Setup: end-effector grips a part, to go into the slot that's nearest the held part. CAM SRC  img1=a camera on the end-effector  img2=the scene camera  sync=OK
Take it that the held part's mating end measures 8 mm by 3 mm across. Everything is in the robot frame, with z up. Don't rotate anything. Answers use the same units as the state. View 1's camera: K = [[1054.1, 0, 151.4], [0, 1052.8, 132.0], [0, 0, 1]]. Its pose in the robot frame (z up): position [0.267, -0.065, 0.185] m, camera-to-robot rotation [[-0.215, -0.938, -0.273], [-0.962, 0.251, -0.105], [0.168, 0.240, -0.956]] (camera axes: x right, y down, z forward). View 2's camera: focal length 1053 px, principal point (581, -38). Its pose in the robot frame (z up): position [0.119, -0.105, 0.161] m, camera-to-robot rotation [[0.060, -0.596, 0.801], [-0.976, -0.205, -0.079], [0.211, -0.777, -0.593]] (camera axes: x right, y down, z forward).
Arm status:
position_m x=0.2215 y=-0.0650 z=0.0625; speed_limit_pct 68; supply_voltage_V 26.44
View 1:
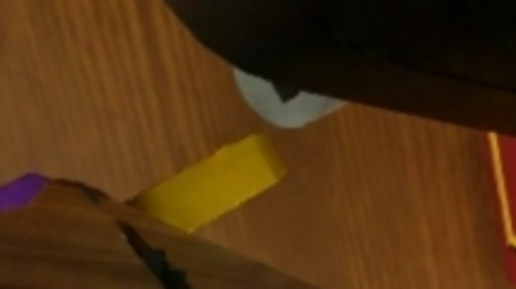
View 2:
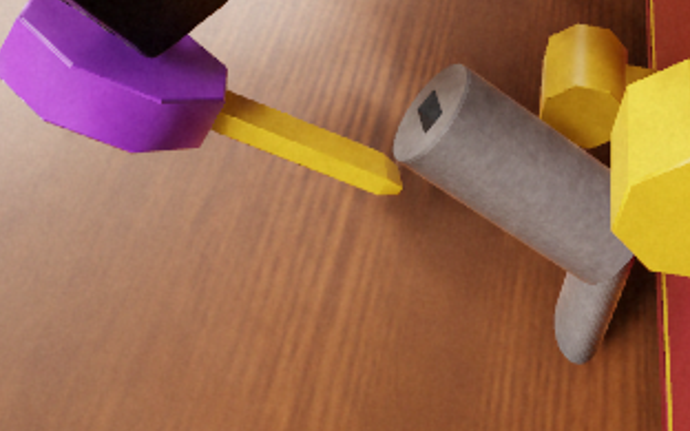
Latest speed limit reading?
68%

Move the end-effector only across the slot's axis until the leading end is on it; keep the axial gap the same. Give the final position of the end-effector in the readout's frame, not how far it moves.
x=0.2338 y=-0.0665 z=0.0651
